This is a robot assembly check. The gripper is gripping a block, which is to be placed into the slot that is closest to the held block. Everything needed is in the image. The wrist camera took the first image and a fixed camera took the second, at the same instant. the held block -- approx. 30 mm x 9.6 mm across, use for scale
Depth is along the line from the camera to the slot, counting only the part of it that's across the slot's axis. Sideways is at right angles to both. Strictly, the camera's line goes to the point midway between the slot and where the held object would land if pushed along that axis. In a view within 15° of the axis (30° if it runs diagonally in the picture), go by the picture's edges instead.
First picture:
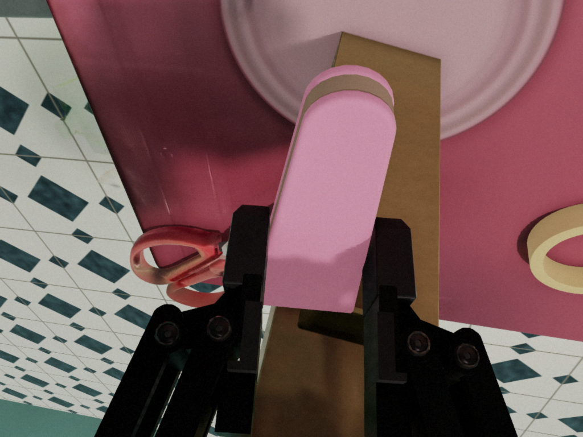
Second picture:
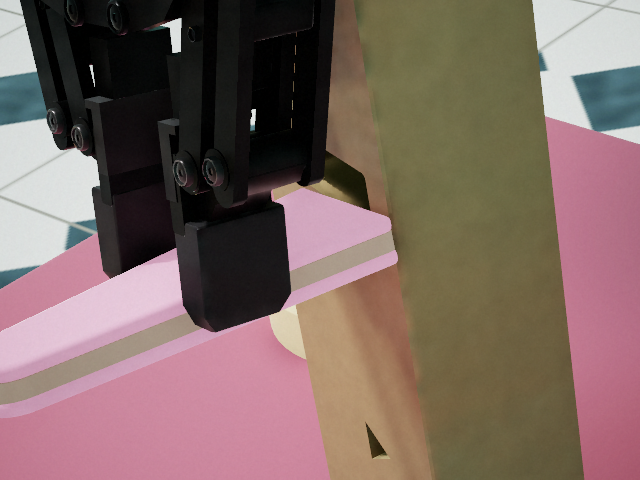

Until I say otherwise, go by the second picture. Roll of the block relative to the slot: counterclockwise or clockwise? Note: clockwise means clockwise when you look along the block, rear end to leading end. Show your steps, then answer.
Across its leading end, its midline runs from [346, 200] to [355, 245]
Matched to the slot, that would run from [348, 200] to [353, 244]
So it's rolled about 8° counterclockwise
=> Counterclockwise

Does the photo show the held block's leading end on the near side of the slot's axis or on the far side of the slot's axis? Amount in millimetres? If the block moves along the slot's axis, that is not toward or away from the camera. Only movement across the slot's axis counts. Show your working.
The second picture: leading end at [351, 223], slot at [326, 173]
The first picture: leading end at [302, 295], slot at [351, 323]
Let g be the gap along the axis, d the offset away from the second picture's camera, and s the offset downward in the second picture
s ≈ 10.8 mm
In the second picture it looks -0.7 mm out along the axis: 0.92 g + 0.39 d - 0.01 s = -0.7
In the first picture it looks -16.5 mm across the axis (right is positive): 0.59 d - 0.81 s = -16.5
Solving: g = 4.9 mm, d = -13.1 mm
=> Near side, 13.1 mm

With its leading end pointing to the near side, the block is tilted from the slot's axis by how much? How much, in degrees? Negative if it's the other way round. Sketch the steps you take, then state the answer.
If it were straight, the block would be seen about 67° from end-on
It's seen about 62° from end-on
Its rear end leans 67 - 62 = 5° to the near side, so its leading end points to the far side
=> -5

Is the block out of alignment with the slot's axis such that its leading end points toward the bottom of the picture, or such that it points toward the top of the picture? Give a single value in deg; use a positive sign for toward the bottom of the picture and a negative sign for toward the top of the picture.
0

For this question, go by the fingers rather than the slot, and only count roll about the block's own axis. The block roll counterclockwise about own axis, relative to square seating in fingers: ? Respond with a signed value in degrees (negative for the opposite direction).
-1

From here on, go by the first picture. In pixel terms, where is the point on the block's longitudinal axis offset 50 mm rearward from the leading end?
[331, 192]

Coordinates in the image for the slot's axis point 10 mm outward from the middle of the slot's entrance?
[361, 308]

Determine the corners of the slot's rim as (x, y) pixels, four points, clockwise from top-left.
[303, 293], [403, 319], [401, 355], [296, 327]

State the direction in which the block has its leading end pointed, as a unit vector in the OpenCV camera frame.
[-0.11, 0.57, 0.81]

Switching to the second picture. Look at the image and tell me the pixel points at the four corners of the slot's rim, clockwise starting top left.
[281, 121], [364, 174], [373, 228], [291, 172]

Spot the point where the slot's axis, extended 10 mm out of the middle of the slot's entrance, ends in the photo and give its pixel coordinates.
[283, 192]

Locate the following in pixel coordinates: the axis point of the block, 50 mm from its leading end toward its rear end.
[124, 322]

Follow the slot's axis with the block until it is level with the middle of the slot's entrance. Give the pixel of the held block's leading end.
[372, 213]

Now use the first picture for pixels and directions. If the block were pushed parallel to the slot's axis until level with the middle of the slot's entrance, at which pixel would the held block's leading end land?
[299, 302]
